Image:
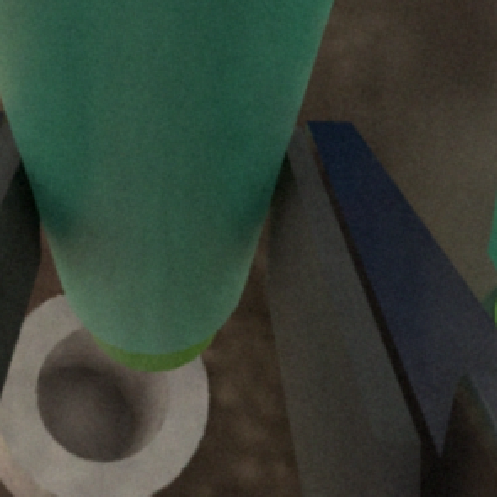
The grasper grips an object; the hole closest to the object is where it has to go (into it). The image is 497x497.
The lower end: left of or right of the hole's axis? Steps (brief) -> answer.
Lower end at [153, 305], hole at [104, 391]
Gap along the axis ≈ 34.7 mm
Pushed straight in, it lands at [113, 354]
Its miss has a component of 8.5 px right
Scale that way ≈ 5.49 px/mm
Offset = 8.5 / 5.49 = 1.5 mm
So: right
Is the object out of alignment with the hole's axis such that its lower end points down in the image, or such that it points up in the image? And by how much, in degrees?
down, 1°
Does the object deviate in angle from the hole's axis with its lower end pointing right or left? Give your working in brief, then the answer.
Lower end at [153, 305]
50 mm back along its center line: [152, 146]
If it were straight, that would be at [267, 163]
The difference has a component of 112.0 px left
At about 10.61 px/mm, that's 112.0 / 10.61 = 10.6 mm
Its upper end leans asin(10.6 / 50) = 12° that way, so its lower end points right
So: right
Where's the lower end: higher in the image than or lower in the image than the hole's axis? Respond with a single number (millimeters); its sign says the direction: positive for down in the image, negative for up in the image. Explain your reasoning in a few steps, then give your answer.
Lower end at [153, 305], hole at [104, 391]
Gap along the axis ≈ 34.7 mm
Pushed straight in, it lands at [113, 354]
Its miss has a component of 37.0 px up in the image
Scale that way ≈ 5.57 px/mm
Offset = 37.0 / 5.57 = 6.6 mm
So: -6.6
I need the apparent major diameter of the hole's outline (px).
138 px
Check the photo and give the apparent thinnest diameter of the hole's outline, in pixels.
134 px
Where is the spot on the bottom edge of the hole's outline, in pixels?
[102, 462]
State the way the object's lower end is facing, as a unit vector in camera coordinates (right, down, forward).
[0.00, 0.41, 0.91]
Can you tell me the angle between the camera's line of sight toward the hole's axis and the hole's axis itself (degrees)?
13°
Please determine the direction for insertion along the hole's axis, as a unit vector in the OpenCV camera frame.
[-0.21, 0.38, 0.90]
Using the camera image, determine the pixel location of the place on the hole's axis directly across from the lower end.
[142, 350]
